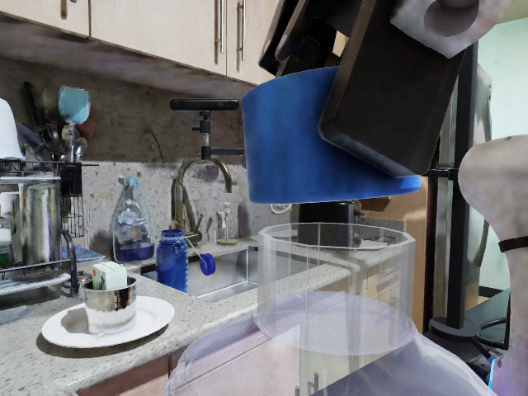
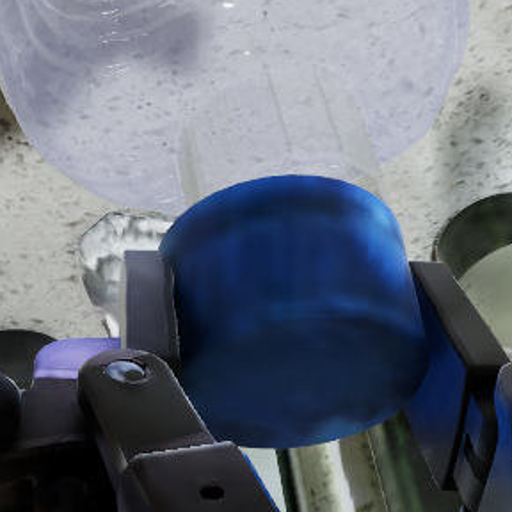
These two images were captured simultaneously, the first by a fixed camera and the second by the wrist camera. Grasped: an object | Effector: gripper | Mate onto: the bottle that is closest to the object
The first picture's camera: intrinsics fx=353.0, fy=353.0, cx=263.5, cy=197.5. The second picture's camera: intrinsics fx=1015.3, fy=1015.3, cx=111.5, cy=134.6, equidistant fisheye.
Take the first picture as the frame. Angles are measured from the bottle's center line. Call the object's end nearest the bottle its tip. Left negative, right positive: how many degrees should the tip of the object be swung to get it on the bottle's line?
-6°
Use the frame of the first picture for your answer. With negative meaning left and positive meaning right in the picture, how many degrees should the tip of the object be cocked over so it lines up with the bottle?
-6°
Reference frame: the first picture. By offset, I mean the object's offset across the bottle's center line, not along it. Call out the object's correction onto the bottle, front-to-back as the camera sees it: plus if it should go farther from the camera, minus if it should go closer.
-5.4 mm
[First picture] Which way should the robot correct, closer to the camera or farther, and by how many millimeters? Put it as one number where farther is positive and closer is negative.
-5.4 mm
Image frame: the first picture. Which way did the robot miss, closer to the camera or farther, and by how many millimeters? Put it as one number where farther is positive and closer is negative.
+5.4 mm
